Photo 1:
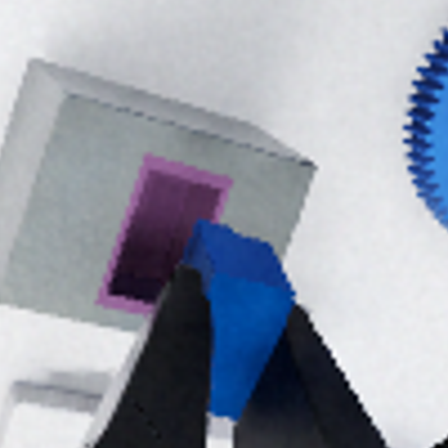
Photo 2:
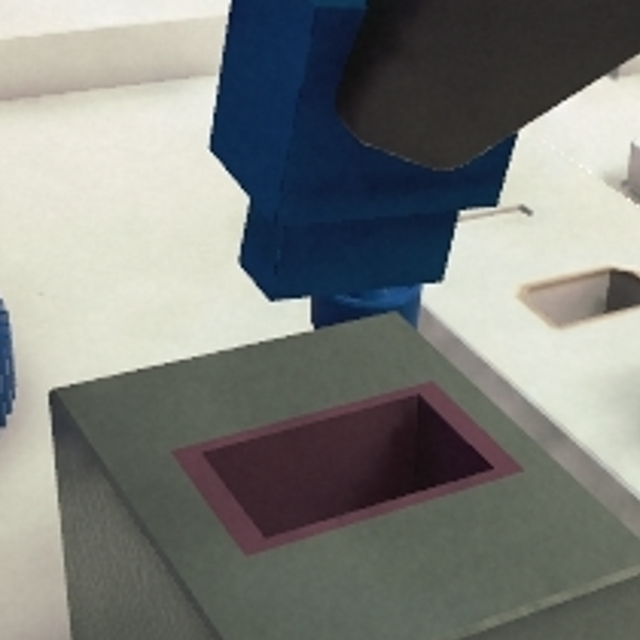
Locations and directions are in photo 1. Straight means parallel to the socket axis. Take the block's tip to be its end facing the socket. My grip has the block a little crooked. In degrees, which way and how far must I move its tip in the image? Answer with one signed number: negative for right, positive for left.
9°
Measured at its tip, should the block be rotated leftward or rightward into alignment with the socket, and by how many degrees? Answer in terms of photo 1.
Leftward, 9°
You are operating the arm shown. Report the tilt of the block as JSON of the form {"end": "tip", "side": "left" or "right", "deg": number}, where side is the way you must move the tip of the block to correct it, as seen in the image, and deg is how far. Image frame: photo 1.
{"end": "tip", "side": "left", "deg": 9}
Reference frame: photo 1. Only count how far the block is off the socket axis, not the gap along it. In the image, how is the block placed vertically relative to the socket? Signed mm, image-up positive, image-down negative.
+1.9 mm
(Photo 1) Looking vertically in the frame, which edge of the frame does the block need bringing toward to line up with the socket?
The bottom edge
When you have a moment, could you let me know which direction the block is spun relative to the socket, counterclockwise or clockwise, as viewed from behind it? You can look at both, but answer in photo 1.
Counterclockwise
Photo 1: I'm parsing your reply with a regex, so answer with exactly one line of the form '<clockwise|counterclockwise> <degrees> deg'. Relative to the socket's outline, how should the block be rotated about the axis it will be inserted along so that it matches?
clockwise 2 deg
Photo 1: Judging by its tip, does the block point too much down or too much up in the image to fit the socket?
up
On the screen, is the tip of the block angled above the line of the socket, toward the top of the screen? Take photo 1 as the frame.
Yes
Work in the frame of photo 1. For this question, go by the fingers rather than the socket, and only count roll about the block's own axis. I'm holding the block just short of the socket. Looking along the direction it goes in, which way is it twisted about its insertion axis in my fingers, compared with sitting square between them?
Counterclockwise
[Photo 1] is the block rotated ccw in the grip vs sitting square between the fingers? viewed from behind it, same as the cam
yes
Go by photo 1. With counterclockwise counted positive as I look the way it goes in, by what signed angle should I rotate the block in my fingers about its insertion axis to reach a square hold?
-5°
